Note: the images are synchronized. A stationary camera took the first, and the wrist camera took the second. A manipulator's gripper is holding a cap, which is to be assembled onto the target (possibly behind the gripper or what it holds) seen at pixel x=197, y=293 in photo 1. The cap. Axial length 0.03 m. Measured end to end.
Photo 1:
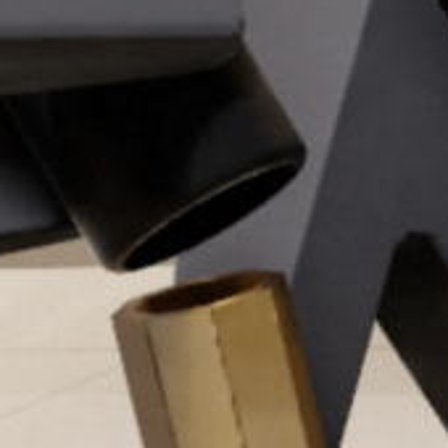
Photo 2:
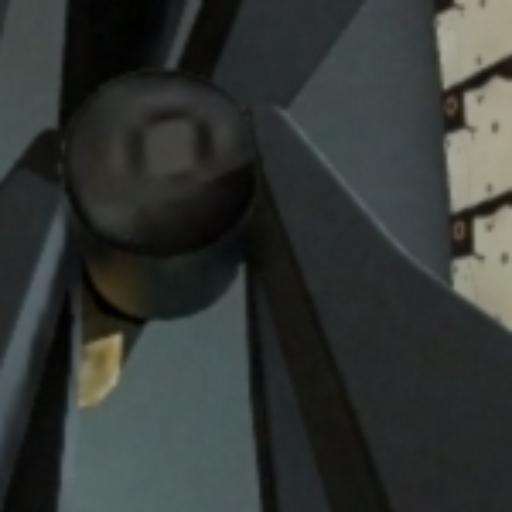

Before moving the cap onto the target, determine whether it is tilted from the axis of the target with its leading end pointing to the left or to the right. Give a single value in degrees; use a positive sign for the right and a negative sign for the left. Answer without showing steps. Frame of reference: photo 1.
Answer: 17.0
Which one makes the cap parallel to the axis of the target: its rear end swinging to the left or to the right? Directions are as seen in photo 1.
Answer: right
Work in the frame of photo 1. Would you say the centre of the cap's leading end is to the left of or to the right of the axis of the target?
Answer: right
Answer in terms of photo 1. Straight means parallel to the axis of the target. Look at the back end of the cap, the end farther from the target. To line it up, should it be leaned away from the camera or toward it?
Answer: Toward it
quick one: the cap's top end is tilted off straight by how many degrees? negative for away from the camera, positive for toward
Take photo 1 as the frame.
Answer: -21.0°
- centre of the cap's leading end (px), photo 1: (210, 217)
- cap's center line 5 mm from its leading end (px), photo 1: (172, 153)
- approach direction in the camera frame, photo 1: [0.20, 0.94, 0.28]
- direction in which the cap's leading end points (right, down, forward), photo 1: [0.51, 0.86, -0.06]
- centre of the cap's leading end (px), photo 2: (164, 245)
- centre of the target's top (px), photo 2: (133, 269)
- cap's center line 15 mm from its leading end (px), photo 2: (162, 206)
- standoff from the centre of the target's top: 4.7 mm
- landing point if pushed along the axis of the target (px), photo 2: (143, 254)
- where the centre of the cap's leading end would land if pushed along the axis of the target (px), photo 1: (225, 286)
